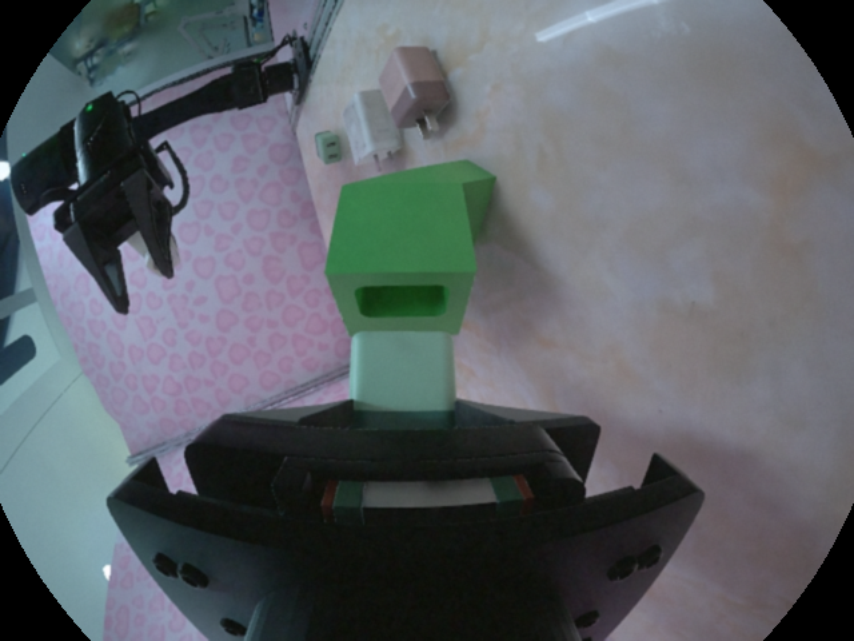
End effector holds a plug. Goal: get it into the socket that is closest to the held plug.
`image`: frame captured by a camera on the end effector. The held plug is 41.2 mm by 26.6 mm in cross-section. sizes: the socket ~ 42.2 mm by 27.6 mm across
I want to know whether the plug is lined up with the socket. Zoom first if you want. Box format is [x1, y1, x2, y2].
[300, 270, 520, 490]
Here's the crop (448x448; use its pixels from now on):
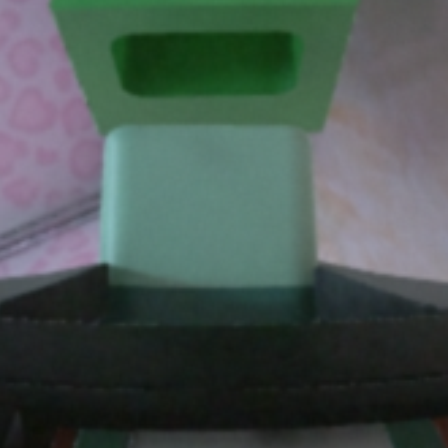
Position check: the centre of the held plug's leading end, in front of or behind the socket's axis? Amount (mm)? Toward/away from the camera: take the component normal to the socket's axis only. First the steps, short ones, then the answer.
Leading end at [208, 143], socket at [207, 66]
Gap along the axis ≈ 19.9 mm
Pushed straight in, it lands at [208, 62]
Its miss has a component of 3.7 px toward the viewer
Scale that way ≈ 2.33 px/mm
Offset = 3.7 / 2.33 = 1.6 mm
Final answer: in front, 1.6 mm
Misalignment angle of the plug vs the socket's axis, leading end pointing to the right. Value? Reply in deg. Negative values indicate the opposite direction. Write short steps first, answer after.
Leading end at [208, 143]
30 mm back along its center line: [208, 286]
If it were straight, that would be at [210, 283]
The difference has a component of 1.6 px to the left
At about 5.12 px/mm, that's 1.6 / 5.12 = 0.3 mm
Its back end leans asin(0.3 / 30) = 1° that way, so its leading end points to the right
Final answer: +1
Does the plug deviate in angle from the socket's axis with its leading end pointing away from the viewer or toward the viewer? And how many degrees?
toward, 6°
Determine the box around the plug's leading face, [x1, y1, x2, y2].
[105, 120, 311, 161]
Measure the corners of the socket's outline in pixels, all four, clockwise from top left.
[106, 34], [306, 30], [295, 94], [124, 97]
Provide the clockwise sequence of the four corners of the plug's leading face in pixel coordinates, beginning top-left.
[105, 120], [311, 122], [295, 161], [121, 160]
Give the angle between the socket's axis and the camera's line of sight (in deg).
58°
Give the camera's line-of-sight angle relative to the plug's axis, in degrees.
71°
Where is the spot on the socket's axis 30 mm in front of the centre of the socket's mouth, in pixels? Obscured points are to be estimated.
[208, 191]
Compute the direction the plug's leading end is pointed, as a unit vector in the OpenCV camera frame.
[-0.02, -0.92, 0.38]
